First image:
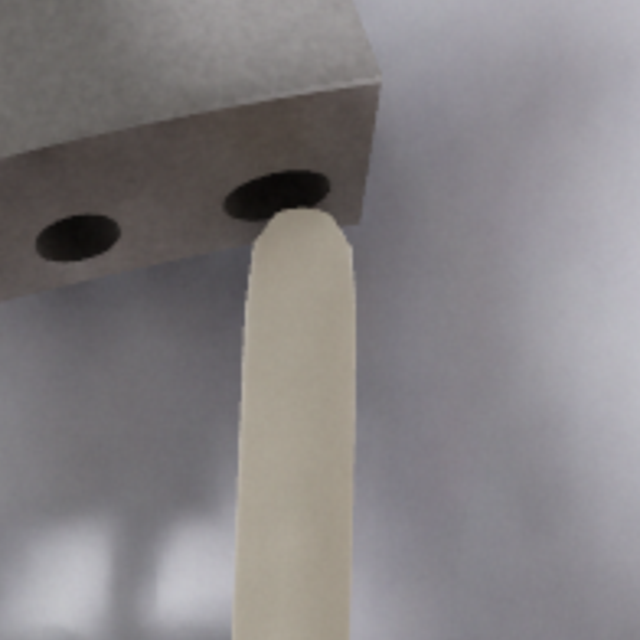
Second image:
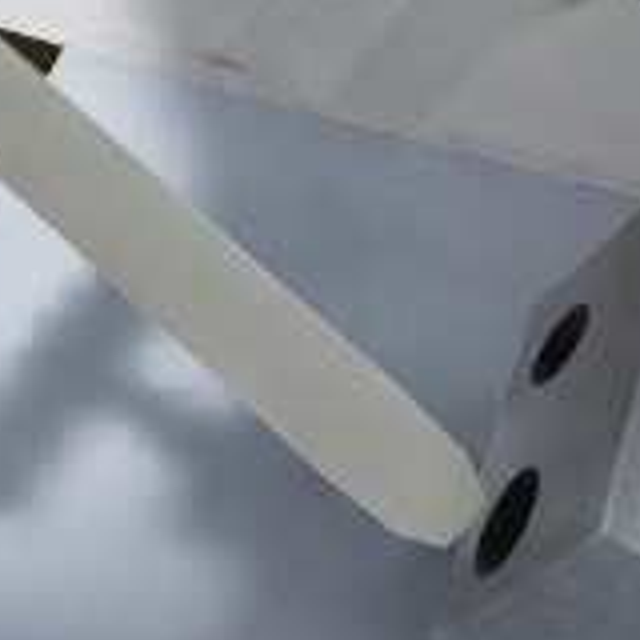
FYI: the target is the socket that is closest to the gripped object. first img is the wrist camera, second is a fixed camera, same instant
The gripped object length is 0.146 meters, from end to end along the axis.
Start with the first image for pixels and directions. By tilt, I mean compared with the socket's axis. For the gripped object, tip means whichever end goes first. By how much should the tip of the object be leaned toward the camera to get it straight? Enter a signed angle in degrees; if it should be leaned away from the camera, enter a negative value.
3°
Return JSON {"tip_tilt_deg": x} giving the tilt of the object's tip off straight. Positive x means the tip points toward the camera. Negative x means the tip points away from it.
{"tip_tilt_deg": -3}
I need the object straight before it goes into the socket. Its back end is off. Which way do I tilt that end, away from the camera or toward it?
Away from the camera.
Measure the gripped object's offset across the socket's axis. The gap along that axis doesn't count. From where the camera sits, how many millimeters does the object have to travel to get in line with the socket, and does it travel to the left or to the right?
2.1 mm, to the left
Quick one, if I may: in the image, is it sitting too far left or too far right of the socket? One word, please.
right
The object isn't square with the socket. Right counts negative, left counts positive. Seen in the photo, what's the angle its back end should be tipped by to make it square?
-15°
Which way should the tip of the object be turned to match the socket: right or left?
Left
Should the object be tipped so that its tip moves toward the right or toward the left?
Its tip should move toward the left.
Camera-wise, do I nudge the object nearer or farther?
nearer
